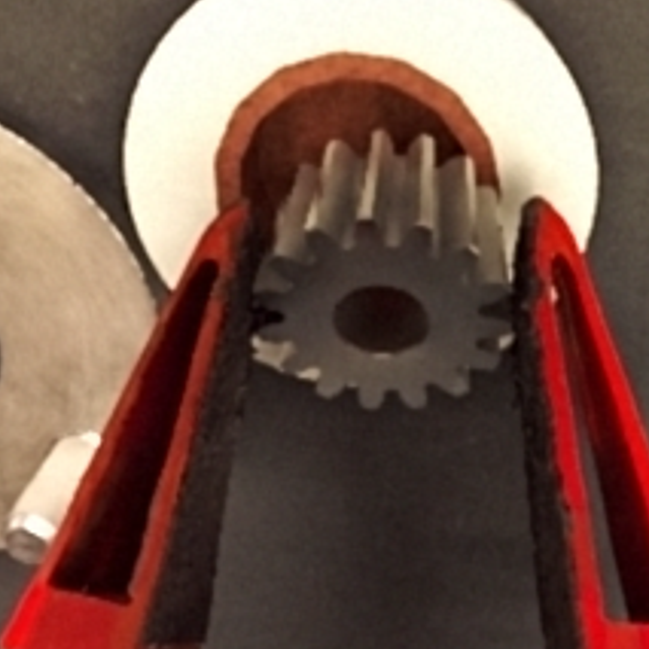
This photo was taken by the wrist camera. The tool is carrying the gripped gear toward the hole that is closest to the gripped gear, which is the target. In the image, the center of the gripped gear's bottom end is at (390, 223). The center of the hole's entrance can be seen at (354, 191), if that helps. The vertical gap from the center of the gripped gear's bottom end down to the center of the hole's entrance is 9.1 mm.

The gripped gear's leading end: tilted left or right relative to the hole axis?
Left
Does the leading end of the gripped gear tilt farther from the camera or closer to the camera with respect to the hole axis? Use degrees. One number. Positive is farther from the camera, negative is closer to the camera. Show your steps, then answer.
If it were straight, the gripped gear would be seen about 28° from end-on
It's seen about 38° from end-on
Its tail end leans 38 - 28 = 10° farther from the camera, so its leading end points closer to the camera
Final answer: -10
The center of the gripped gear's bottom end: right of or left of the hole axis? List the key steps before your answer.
Leading end at (390, 223), hole at (354, 191)
Gap along the axis ≈ 9.1 mm
Pushed straight in, it lands at (393, 202)
Its miss has a component of 40.9 px right
Scale that way ≈ 4.88 px/mm
Offset = 40.9 / 4.88 = 8.4 mm
Final answer: Right
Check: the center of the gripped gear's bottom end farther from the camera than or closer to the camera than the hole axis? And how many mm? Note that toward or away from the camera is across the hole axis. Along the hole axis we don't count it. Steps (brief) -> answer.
Leading end at (390, 223), hole at (354, 191)
Gap along the axis ≈ 9.1 mm
Pushed straight in, it lands at (393, 202)
Its miss has a component of 2.7 px farther from the camera
Scale that way ≈ 4.44 px/mm
Offset = 2.7 / 4.44 = 0.6 mm
Final answer: Farther, 0.6 mm
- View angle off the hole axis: 26°
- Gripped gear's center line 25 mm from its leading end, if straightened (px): (379, 297)
